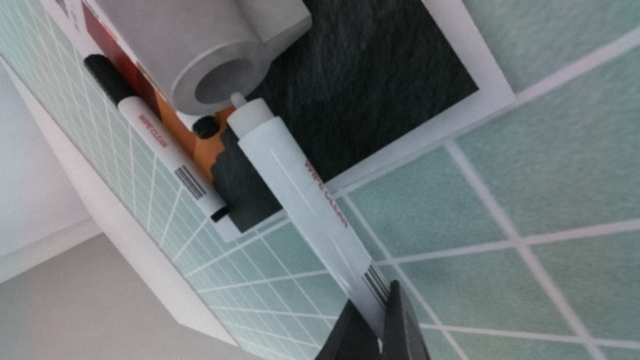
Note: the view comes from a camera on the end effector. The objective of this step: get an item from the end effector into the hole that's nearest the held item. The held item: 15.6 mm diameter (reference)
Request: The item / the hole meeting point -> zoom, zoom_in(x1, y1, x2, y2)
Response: zoom_in(130, 20, 390, 280)
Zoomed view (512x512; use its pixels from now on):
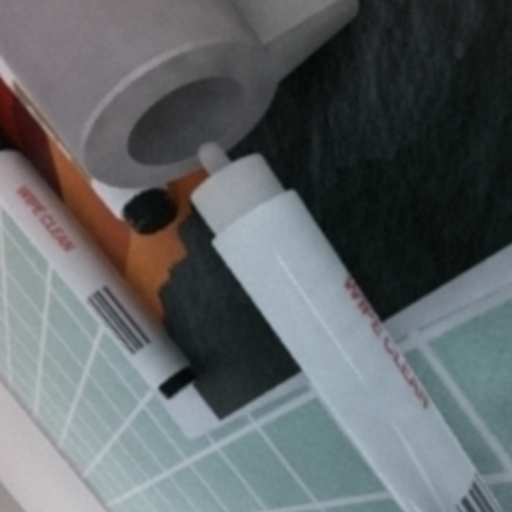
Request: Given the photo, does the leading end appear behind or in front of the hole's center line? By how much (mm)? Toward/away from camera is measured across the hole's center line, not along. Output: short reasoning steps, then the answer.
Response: Leading end at (203, 143), hole at (190, 124)
Gap along the axis ≈ 1.9 mm
Pushed straight in, it lands at (196, 133)
Its miss has a component of 10.9 px away from the viewer
Scale that way ≈ 3.23 px/mm
Offset = 10.9 / 3.23 = 3.4 mm
=> behind, 3.4 mm
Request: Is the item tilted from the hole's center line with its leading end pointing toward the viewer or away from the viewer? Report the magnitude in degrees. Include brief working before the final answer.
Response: If it were straight, the item would be seen about 67° from end-on
It's seen about 73° from end-on
Its back end leans 73 - 67 = 6° away from the viewer, so its leading end points toward the viewer
=> toward, 6°
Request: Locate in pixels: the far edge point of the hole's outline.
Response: (206, 148)
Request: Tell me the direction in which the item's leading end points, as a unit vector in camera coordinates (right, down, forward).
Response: [-0.54, -0.82, -0.20]
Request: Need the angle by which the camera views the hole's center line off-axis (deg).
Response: 64°
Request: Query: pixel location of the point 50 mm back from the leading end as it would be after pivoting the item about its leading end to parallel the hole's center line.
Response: (385, 400)
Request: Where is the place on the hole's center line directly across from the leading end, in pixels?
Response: (197, 135)
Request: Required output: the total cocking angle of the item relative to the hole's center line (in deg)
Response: 7°
